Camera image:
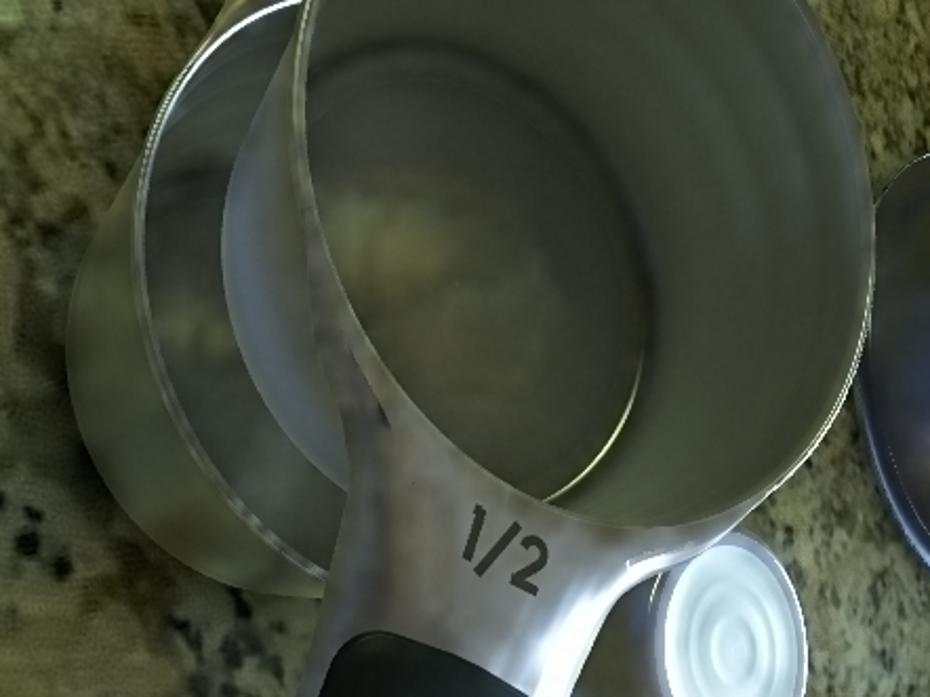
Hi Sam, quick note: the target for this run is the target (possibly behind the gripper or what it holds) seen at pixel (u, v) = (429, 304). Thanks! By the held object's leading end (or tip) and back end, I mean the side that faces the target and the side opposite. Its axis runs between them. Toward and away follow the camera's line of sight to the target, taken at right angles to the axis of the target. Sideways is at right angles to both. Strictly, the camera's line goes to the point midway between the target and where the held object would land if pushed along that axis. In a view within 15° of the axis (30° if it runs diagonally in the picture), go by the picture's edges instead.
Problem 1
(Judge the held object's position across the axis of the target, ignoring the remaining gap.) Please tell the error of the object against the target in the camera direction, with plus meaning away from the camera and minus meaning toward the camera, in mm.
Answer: -1.4 mm
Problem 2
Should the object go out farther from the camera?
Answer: Yes
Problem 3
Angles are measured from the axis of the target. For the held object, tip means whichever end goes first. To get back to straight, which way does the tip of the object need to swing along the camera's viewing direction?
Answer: Toward the camera
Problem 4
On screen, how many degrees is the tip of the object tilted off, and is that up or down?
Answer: 4°, down
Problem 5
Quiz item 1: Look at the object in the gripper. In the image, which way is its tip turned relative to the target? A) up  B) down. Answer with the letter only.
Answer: B
